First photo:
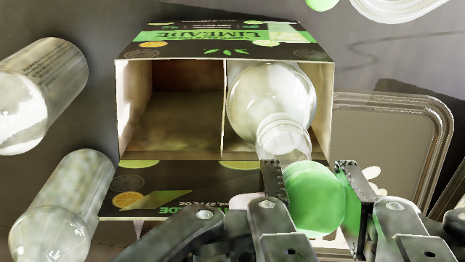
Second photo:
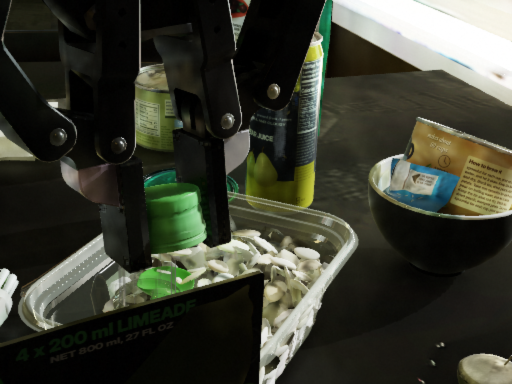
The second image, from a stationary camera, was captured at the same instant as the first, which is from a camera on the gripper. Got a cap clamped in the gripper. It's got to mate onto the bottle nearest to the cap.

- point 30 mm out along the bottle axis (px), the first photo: (302, 209)
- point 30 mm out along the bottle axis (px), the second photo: (145, 182)
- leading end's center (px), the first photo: (305, 190)
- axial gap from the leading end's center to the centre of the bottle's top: 9.4 mm
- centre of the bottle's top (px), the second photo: (147, 263)
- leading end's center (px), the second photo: (169, 242)
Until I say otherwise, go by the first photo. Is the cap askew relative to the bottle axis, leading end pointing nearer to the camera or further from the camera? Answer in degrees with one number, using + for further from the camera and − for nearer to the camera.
15
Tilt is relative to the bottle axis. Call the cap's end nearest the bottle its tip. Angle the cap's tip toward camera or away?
toward
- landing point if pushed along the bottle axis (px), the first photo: (301, 178)
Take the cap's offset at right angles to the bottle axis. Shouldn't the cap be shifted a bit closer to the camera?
Yes
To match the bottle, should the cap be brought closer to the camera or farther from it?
Closer
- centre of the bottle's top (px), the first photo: (289, 166)
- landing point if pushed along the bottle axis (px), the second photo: (169, 266)
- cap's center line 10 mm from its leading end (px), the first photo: (309, 199)
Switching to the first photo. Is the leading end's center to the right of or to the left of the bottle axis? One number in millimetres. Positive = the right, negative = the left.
3.2
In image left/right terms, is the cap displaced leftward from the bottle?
No
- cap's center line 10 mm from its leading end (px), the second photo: (164, 213)
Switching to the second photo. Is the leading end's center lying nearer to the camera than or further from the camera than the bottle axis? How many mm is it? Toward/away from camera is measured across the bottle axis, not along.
2.7 mm nearer
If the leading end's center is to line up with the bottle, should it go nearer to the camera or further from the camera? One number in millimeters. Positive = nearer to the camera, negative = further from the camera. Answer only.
-2.7
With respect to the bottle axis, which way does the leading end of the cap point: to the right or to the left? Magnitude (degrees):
9° right
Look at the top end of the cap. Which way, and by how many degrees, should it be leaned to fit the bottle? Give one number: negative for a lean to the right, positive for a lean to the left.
-9°
